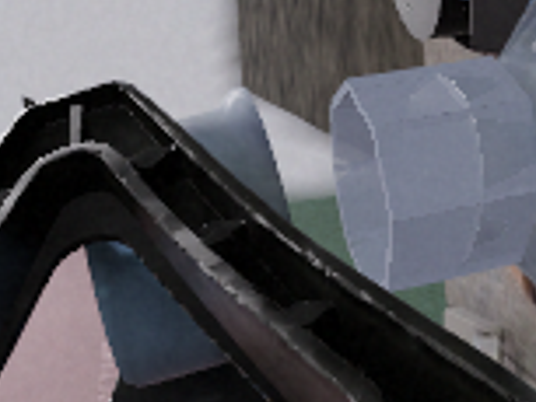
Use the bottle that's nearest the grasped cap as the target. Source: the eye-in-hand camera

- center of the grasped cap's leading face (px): (271, 220)
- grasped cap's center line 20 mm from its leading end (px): (108, 256)
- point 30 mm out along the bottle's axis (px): (116, 222)
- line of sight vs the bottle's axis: 77°
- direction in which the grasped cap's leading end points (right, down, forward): [0.97, -0.20, 0.12]
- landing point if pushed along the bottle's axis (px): (363, 205)
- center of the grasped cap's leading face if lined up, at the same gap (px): (267, 203)
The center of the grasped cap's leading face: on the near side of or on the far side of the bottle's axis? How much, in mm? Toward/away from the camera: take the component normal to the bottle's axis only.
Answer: near side, 2.2 mm
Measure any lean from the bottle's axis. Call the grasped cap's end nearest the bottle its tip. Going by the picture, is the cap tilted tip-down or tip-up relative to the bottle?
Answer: tip-up
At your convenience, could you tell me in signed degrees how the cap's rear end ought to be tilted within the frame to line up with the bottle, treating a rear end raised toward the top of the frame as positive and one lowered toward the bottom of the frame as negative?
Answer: +5°
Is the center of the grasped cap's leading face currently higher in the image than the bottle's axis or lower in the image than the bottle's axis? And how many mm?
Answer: lower, 2.1 mm
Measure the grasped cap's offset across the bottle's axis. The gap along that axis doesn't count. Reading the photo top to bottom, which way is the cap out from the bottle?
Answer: Toward the bottom
